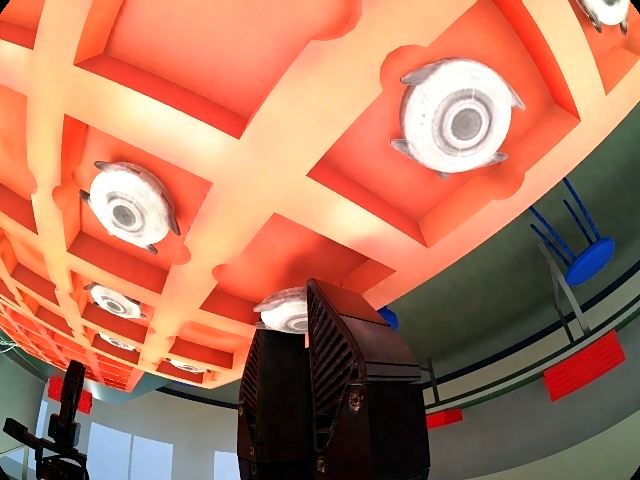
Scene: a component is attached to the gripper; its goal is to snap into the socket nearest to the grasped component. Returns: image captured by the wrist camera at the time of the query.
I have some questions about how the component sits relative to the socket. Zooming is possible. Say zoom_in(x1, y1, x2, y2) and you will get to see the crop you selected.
zoom_in(140, 110, 480, 450)
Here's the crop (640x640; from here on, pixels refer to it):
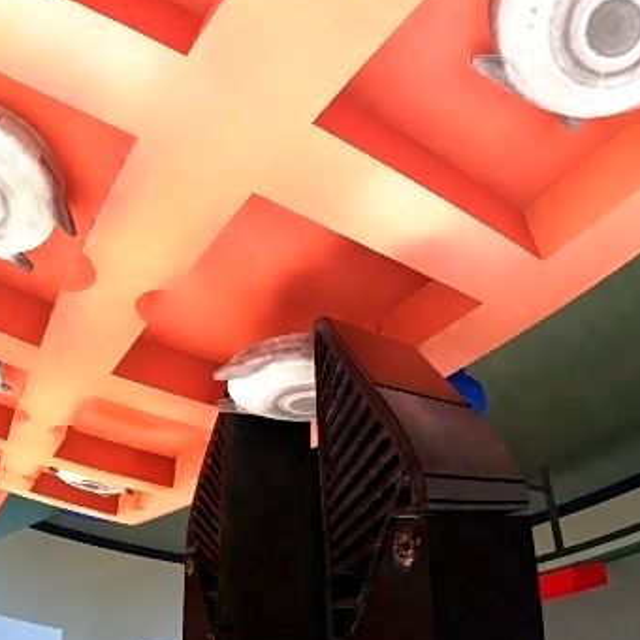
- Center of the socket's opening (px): (274, 345)
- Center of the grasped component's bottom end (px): (312, 365)
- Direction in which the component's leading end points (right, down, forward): [-0.07, -0.79, 0.60]
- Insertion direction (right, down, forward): [-0.04, -0.72, 0.69]
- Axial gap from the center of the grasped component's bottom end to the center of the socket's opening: 3.9 mm
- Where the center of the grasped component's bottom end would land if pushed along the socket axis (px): (311, 352)
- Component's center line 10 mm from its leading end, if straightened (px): (312, 401)

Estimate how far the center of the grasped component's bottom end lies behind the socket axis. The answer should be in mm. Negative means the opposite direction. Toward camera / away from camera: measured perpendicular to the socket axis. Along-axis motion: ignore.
+3.2

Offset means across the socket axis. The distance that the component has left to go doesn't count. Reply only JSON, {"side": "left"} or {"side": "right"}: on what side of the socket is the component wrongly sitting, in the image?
{"side": "right"}

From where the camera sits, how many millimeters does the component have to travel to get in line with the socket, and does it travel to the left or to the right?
9.6 mm, to the left

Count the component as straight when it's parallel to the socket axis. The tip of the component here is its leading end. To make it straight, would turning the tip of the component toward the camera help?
No

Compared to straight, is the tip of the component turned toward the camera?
Yes

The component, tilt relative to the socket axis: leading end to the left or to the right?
Left

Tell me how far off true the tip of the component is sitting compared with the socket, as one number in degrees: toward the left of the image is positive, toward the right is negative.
2°
